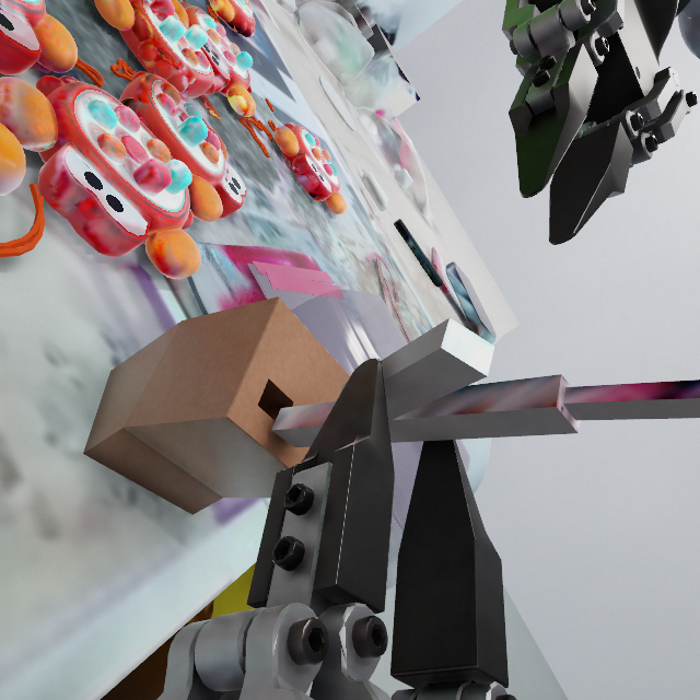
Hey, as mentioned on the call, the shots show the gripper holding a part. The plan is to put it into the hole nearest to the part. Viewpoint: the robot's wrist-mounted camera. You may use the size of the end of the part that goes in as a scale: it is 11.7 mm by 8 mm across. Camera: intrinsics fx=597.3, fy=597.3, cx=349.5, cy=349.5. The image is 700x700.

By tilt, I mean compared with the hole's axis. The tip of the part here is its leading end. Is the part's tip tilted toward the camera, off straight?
No.
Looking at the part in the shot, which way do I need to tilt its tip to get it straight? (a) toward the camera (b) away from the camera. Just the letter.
a
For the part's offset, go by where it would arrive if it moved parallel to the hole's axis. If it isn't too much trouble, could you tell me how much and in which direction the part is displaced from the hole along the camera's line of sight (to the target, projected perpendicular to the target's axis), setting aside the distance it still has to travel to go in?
1.4 mm away from the camera
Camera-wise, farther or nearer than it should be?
Farther
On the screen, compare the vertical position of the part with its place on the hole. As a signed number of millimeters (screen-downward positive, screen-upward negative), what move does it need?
-7.9 mm
